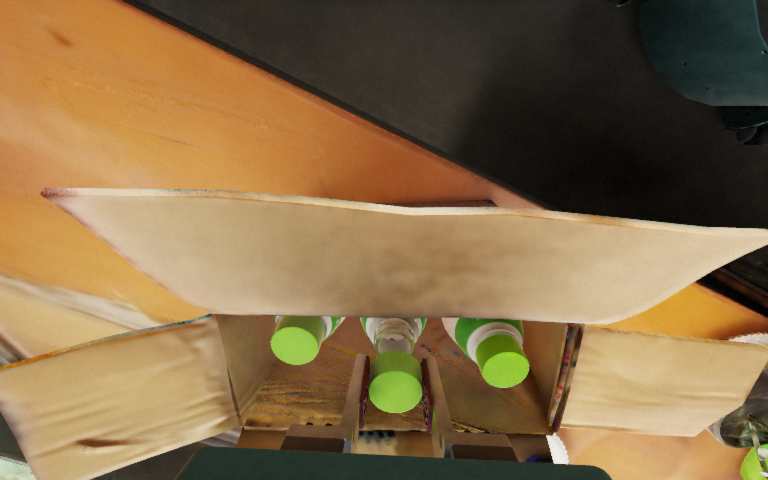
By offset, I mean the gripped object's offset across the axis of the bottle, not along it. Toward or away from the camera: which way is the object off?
Away from the camera
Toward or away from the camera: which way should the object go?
Toward the camera
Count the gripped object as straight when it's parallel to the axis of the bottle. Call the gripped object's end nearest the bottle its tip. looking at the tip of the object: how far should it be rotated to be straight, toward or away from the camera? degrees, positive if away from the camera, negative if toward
-3°
